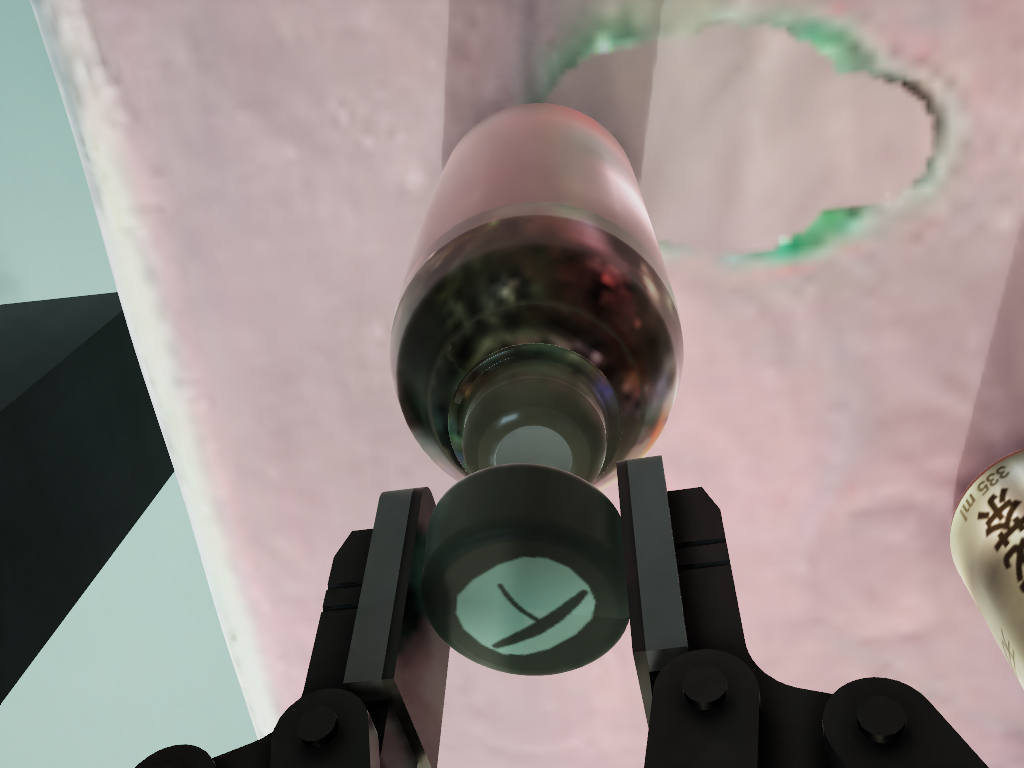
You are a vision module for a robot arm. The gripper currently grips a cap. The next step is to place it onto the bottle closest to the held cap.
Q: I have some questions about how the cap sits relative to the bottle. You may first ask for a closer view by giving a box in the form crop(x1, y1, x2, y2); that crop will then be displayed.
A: crop(310, 318, 760, 768)
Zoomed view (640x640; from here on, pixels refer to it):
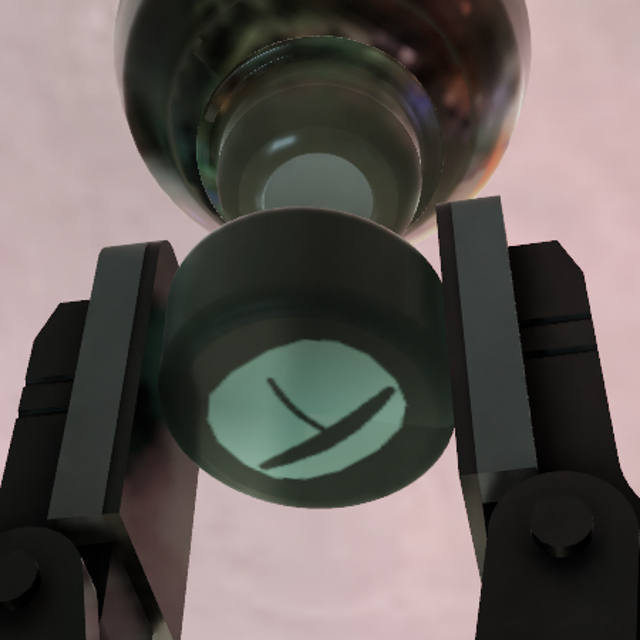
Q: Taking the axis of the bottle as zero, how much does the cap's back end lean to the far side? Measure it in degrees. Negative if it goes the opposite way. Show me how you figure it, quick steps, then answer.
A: Leading end at [310, 310]
10 mm back along its center line: [306, 375]
If it were straight, that would be at [306, 361]
The difference has a component of 14.8 px to the far side
At about 8.75 px/mm, that's 14.8 / 8.75 = 1.7 mm
Its back end leans asin(1.7 / 10) = 10° that way, so its leading end points to the near side
Answer: 10
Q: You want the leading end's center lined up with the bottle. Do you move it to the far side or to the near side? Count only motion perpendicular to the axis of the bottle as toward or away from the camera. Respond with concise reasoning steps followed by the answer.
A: Leading end at [310, 310], bottle at [317, 202]
Gap along the axis ≈ 32.8 mm
Pushed straight on, it lands at [321, 176]
Its miss has a component of 26.1 px to the near side
Scale that way ≈ 7.3 px/mm
Offset = 26.1 / 7.3 = 3.6 mm
Answer: far side
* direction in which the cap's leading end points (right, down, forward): [0.05, -0.53, 0.85]
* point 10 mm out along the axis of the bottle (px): [314, 239]
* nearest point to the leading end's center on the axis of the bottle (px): [306, 340]
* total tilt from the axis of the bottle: 10°
